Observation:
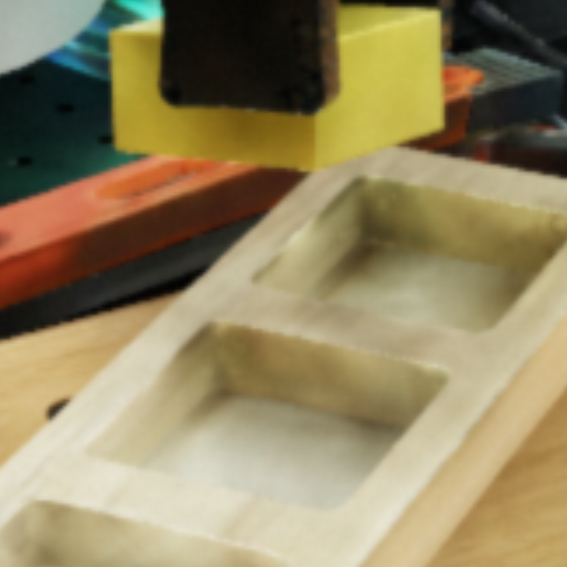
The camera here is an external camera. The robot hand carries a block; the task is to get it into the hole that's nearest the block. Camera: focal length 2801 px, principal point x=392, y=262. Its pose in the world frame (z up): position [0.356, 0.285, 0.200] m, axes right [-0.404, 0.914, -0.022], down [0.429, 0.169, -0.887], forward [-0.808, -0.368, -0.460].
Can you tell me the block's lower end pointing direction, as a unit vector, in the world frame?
[0.21, 0.12, -0.97]
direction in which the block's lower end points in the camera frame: [0.04, 0.97, 0.24]
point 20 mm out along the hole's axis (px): x=264, y=279
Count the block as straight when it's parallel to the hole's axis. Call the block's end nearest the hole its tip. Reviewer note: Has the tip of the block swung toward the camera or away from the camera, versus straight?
The tip has swung 14° toward the camera.
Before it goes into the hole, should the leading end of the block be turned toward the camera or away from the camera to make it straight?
away
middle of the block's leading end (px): x=280, y=141
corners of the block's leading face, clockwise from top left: x=113, y=152, x=247, y=112, x=445, y=130, x=316, y=173
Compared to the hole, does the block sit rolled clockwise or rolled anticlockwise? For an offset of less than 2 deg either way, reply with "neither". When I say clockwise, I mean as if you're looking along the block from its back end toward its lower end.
clockwise
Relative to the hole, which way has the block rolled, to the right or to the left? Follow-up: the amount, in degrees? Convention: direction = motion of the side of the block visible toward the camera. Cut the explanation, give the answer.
left, 11 deg
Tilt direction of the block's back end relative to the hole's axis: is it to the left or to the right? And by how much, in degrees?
left, 1 deg
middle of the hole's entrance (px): x=270, y=411
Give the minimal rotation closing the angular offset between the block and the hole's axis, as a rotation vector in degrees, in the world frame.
[-7, 12, 0]
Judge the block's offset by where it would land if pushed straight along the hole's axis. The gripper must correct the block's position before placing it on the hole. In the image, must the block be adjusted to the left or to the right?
To the left
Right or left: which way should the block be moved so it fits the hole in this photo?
left
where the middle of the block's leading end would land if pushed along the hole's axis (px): x=292, y=407
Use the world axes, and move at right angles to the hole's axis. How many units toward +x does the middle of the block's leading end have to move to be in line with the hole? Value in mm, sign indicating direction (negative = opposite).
2
